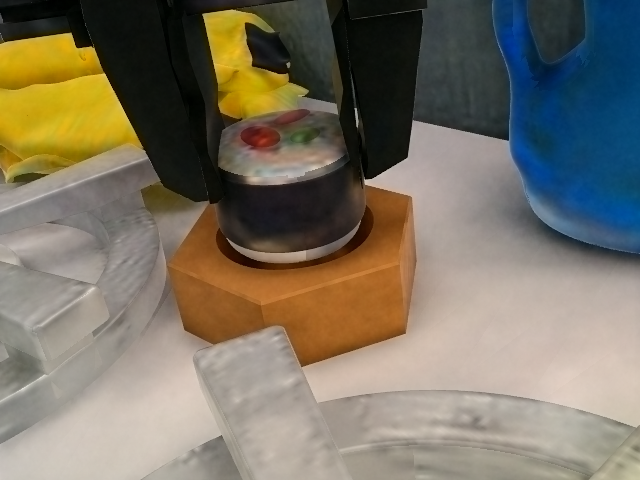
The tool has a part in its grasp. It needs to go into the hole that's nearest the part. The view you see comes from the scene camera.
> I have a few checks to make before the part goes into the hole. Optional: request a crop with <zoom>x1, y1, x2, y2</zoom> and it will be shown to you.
<zoom>120, 30, 450, 360</zoom>
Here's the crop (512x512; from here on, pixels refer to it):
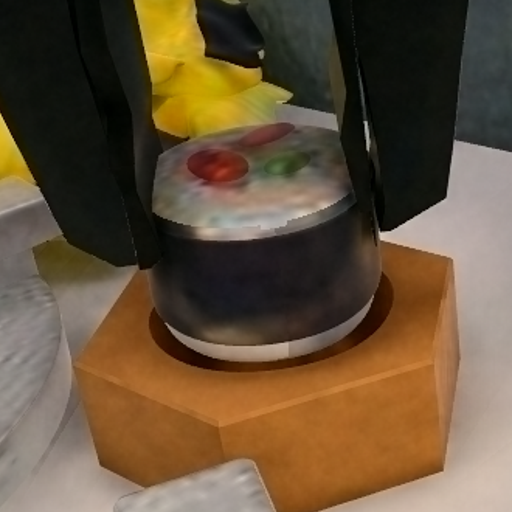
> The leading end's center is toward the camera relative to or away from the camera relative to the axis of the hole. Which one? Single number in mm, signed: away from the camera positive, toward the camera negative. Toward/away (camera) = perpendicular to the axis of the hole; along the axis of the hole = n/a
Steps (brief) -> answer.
Leading end at (269, 308), hole at (269, 306)
Gap along the axis ≈ 1.6 mm
Pushed straight in, it lands at (270, 317)
Its miss has a component of 10.5 px toward the camera
Scale that way ≈ 3.15 px/mm
Offset = 10.5 / 3.15 = 3.3 mm
Answer: -3.3
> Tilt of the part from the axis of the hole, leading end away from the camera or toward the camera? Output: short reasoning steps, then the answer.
If it were straight, the part would be seen about 62° from end-on
It's seen about 58° from end-on
Its top leans 62 - 58 = 4° toward the camera, so its leading end points away from the camera
Answer: away
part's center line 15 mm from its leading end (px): (254, 220)
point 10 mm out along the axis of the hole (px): (260, 248)
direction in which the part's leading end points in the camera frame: [0.12, 0.83, 0.55]
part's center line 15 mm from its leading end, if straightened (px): (253, 217)
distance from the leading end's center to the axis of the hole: 3.3 mm
